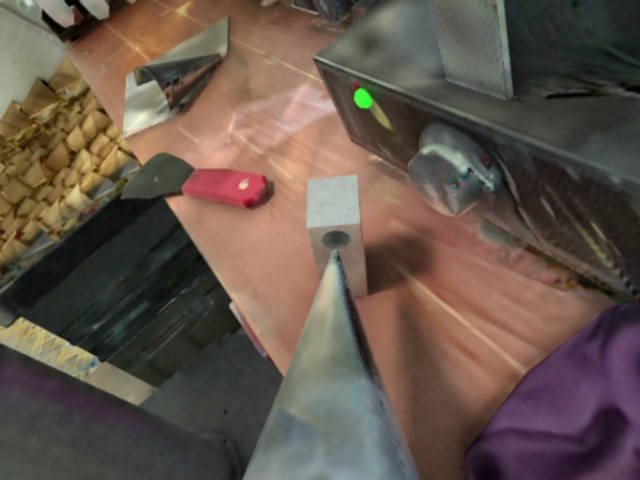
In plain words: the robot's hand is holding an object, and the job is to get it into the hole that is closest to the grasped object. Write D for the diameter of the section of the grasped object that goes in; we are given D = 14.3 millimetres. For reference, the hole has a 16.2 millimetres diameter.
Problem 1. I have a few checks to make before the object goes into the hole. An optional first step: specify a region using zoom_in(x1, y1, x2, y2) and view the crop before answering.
zoom_in(280, 200, 410, 330)
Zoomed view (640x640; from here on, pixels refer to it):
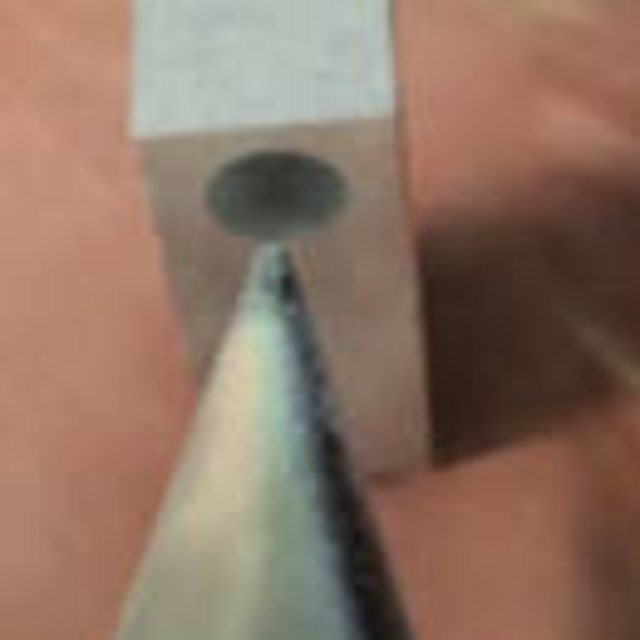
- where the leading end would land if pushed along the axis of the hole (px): (273, 226)

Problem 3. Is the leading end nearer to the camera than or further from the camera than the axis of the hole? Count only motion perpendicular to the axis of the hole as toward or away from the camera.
further

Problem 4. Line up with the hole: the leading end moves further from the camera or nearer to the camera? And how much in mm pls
5 mm nearer
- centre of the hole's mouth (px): (276, 197)
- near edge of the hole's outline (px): (275, 151)
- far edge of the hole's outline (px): (277, 241)
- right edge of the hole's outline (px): (349, 195)
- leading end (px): (274, 246)
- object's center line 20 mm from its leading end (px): (272, 368)
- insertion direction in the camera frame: [0.00, -0.78, 0.63]

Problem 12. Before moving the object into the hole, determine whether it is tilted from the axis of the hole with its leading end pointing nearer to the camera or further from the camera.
further
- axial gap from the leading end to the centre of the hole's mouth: 3 mm
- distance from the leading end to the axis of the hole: 5 mm
